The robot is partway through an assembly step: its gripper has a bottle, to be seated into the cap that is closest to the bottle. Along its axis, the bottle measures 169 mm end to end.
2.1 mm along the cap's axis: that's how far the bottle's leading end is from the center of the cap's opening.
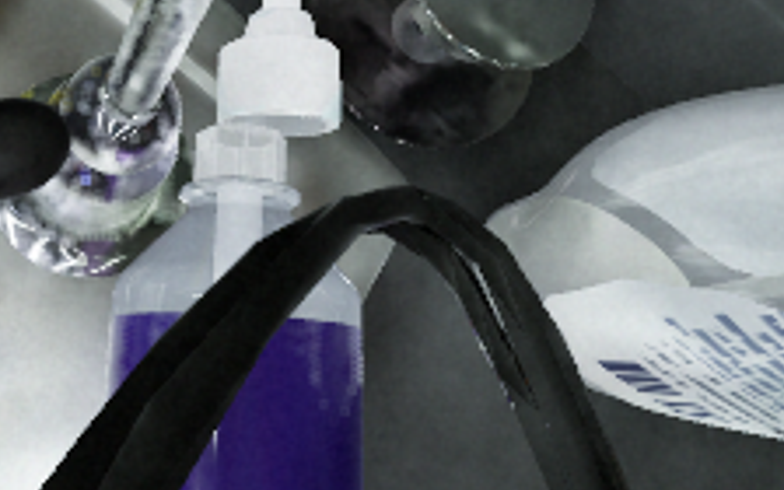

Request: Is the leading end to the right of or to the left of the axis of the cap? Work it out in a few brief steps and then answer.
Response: Leading end at [241, 137], cap at [278, 124]
Gap along the axis ≈ 2.1 mm
Pushed straight in, it lands at [241, 127]
Its miss has a component of 36.5 px to the left
Scale that way ≈ 4.89 px/mm
Offset = 36.5 / 4.89 = 7.5 mm
Final answer: Left
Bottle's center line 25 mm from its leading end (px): [237, 258]
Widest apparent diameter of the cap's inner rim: 100 px
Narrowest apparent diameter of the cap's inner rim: 21 px
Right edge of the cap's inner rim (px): [328, 125]
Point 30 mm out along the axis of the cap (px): [275, 275]
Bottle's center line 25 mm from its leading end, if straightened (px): [237, 259]
